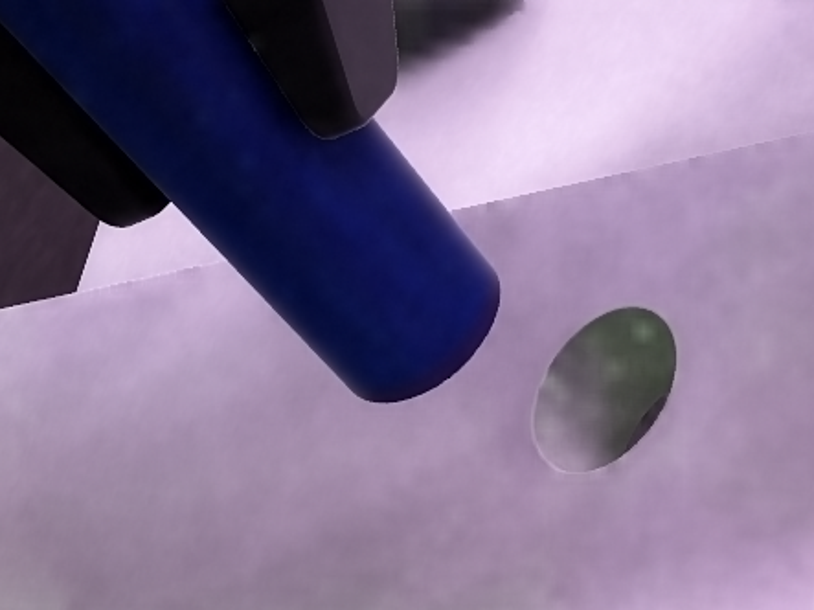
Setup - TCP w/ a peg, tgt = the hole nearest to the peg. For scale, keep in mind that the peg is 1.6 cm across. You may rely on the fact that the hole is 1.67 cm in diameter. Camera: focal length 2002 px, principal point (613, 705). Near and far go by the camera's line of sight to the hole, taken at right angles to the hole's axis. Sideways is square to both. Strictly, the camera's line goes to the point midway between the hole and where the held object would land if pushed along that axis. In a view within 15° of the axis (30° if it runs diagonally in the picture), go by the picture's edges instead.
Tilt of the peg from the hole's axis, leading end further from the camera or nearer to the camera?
Further
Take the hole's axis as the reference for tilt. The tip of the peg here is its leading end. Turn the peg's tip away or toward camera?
toward
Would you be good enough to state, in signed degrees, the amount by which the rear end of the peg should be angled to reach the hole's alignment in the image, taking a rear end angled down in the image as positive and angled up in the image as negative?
+12°
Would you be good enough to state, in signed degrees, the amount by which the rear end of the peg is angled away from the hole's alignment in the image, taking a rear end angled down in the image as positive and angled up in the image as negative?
-12°
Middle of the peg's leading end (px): (422, 329)
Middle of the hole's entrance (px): (601, 388)
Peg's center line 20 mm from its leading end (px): (283, 171)
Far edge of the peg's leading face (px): (378, 296)
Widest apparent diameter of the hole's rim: 182 px
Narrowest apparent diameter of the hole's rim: 117 px
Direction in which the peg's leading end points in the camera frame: [0.47, 0.48, 0.74]
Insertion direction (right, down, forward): [0.61, 0.34, 0.71]
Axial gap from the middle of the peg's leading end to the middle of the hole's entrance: 21.4 mm
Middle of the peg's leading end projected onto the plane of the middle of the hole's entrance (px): (579, 438)
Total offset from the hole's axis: 5.2 mm
